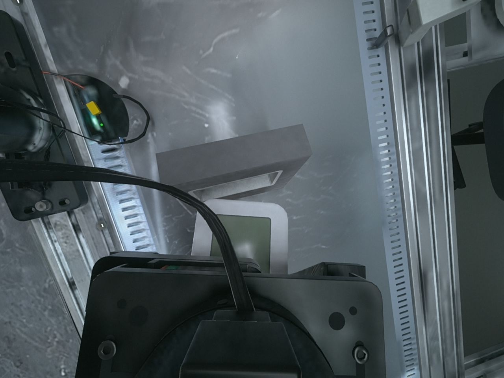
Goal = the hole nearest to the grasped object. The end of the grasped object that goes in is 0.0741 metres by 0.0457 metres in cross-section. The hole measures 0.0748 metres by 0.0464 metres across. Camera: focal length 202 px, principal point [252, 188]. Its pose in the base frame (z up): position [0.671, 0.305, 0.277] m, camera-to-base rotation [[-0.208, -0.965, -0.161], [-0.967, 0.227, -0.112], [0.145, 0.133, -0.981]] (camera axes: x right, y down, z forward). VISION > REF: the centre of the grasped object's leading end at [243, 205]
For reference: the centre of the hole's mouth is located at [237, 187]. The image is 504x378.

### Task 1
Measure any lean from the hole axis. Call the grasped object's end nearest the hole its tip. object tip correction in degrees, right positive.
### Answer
-17
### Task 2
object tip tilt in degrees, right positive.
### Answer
17
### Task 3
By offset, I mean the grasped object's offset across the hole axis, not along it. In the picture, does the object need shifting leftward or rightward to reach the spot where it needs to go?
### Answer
It needs shifting leftward.
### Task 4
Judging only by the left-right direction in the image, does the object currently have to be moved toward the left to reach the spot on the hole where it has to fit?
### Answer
Yes
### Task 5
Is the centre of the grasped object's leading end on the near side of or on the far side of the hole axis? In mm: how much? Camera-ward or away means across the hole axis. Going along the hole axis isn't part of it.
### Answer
Hard to tell from this view: somewhere between 11.0 mm to the near side and 6.0 mm to the far side. A closer look or another angle would help.
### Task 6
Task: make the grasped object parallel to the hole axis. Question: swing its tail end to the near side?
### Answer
No
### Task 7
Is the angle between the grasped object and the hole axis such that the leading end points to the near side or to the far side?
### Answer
Far side
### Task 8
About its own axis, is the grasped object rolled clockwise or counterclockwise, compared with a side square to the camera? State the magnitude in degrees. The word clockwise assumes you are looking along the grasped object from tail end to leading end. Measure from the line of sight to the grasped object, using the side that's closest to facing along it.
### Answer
1° clockwise
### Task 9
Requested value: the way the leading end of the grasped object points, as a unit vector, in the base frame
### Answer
[0.86, -0.30, -0.40]
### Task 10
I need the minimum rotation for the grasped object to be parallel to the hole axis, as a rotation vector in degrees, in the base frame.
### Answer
[7, -3, 16]
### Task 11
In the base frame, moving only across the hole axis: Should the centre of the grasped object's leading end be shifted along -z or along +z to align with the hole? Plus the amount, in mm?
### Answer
Unclear from this view: somewhere between 12.0 mm -z and 6.0 mm +z. A closer look or another angle would help.
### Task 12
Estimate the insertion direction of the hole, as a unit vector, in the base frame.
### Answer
[0.93, 0.00, -0.37]
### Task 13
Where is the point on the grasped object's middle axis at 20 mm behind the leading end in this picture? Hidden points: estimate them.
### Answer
[241, 227]
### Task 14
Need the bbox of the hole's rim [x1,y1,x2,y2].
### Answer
[191, 171, 279, 201]
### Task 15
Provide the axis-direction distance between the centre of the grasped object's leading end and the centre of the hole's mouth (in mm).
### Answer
18.0
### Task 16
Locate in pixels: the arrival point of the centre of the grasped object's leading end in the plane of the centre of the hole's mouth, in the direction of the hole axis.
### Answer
[238, 187]
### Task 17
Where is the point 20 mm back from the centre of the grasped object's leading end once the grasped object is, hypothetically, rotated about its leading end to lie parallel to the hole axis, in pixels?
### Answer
[248, 226]
